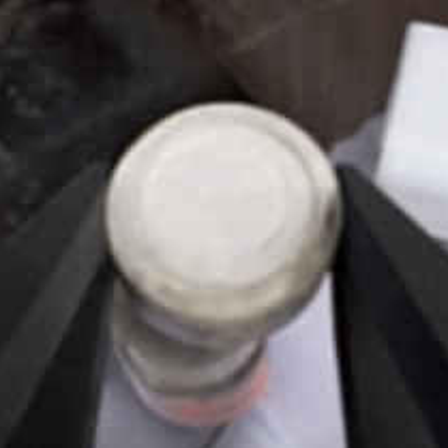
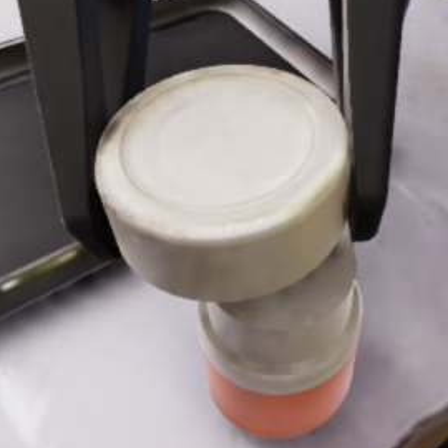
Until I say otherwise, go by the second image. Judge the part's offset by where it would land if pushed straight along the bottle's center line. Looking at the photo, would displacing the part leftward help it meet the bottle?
No

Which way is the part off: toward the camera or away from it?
Toward the camera, 3 mm.

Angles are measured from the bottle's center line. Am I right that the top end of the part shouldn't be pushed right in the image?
No

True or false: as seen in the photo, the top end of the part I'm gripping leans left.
True

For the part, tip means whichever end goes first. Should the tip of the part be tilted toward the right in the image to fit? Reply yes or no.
no
